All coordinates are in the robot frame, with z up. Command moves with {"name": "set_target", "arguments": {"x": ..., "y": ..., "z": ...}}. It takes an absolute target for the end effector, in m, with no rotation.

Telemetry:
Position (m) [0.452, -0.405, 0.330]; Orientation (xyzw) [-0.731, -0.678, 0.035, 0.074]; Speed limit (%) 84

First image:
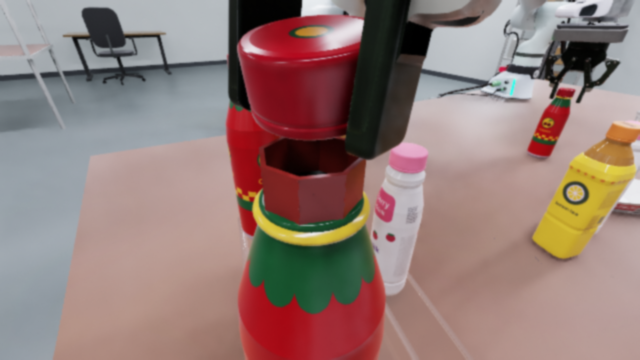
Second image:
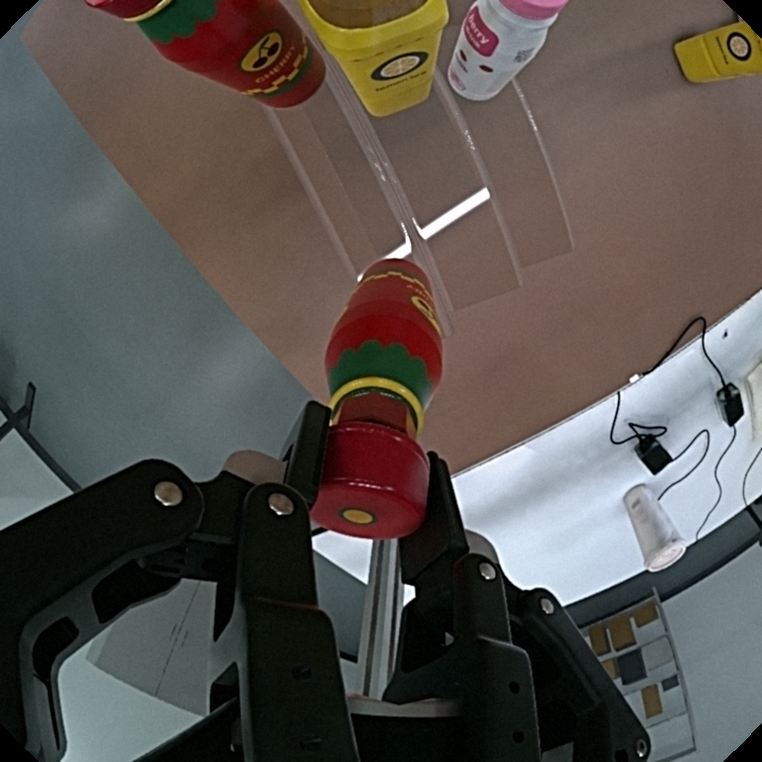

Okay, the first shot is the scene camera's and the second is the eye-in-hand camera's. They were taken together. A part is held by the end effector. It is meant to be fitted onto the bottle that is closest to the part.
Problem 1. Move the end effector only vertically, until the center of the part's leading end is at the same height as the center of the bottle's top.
{"name": "set_target", "arguments": {"x": 0.452, "y": -0.405, "z": 0.319}}
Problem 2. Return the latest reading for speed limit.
84%
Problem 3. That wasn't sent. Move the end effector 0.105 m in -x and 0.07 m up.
{"name": "set_target", "arguments": {"x": 0.347, "y": -0.405, "z": 0.400}}
